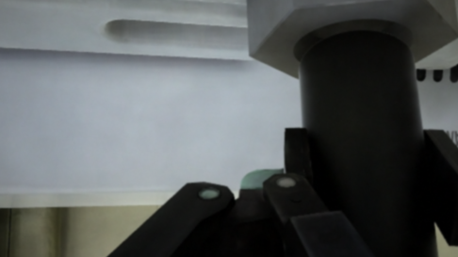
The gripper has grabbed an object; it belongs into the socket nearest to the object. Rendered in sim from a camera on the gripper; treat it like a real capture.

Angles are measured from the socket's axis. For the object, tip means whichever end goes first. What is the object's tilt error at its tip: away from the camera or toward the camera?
The tip is off by 14° away from the camera.
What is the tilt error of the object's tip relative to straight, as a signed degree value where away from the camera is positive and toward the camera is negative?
+14°
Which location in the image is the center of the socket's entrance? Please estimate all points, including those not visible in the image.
[352, 47]
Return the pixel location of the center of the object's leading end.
[355, 64]
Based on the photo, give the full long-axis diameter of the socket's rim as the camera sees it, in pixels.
122 px
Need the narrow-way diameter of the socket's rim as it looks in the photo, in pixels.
49 px
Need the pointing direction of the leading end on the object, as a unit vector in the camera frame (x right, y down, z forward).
[-0.01, -0.89, 0.46]
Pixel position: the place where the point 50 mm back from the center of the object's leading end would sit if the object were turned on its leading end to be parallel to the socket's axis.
[368, 202]
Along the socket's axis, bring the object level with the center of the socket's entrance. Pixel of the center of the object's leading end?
[353, 47]
